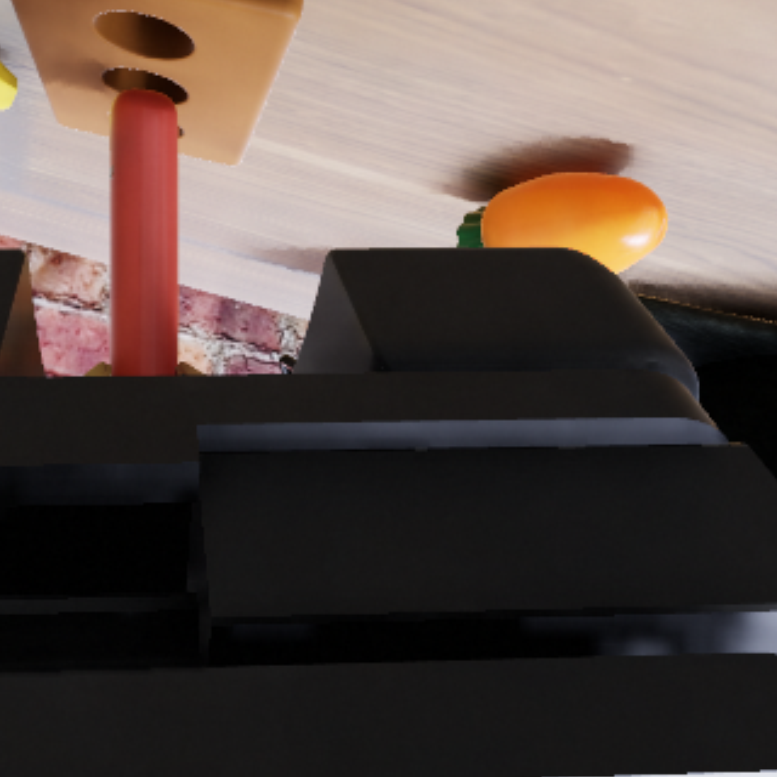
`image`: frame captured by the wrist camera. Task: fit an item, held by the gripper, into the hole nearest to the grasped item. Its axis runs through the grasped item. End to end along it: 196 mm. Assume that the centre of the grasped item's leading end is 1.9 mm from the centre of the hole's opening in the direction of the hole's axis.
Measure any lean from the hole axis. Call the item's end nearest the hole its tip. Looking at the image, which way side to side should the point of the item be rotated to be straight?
Right
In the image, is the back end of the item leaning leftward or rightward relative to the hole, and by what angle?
Rightward, 10°
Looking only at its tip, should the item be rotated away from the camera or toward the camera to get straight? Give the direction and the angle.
Away from the camera, 5°
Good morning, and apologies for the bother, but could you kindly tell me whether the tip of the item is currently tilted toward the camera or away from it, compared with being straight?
Toward
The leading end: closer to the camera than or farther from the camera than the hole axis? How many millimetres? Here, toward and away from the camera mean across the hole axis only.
2.4 mm closer
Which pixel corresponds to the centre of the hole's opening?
(144, 87)
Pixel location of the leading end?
(143, 91)
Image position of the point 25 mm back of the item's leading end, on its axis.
(134, 206)
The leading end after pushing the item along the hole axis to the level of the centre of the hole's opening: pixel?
(145, 83)
